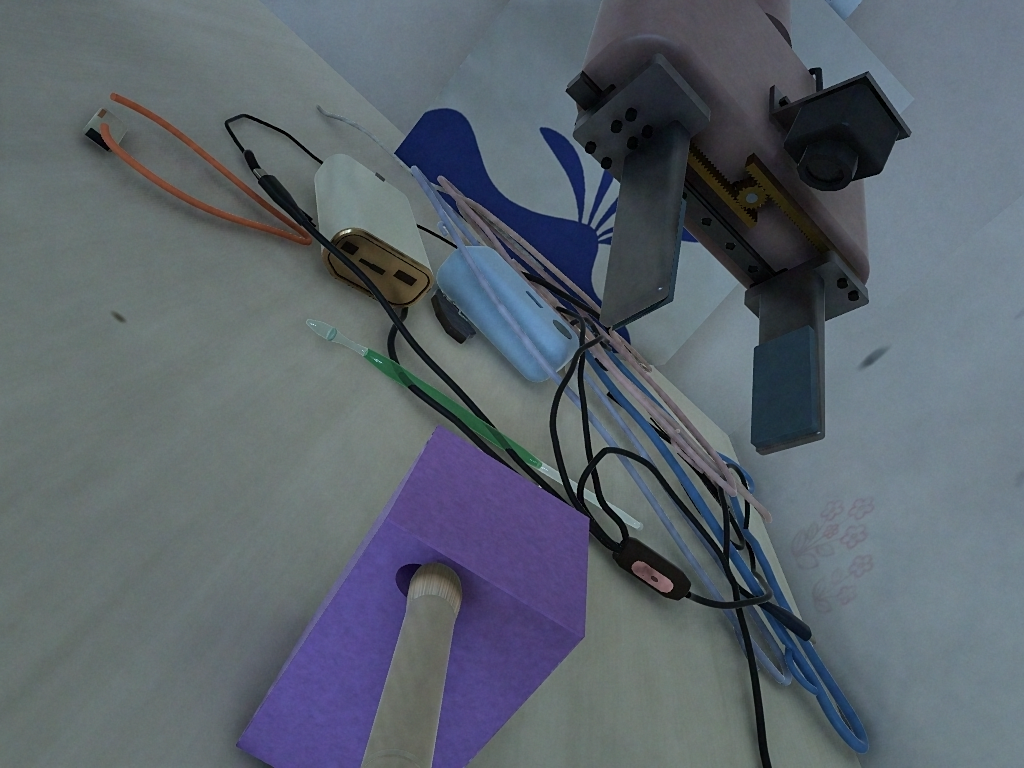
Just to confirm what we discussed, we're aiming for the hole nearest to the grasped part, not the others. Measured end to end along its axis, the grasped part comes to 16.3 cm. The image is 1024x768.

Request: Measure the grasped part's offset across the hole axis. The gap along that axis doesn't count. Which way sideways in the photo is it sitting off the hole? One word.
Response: right
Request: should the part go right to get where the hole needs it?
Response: no
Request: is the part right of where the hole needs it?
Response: yes
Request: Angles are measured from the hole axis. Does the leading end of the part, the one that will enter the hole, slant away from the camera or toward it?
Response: away
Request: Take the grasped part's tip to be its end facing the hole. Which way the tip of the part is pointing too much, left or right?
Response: It points too much to the left.
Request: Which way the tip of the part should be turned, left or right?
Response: It should be turned to the right.
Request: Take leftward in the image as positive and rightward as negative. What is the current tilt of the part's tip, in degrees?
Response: 4°
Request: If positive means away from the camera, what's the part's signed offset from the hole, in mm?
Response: -4.3 mm
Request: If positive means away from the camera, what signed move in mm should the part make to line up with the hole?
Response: +4.3 mm
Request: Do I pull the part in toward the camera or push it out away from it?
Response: Push it out away from the camera, 4.3 mm.
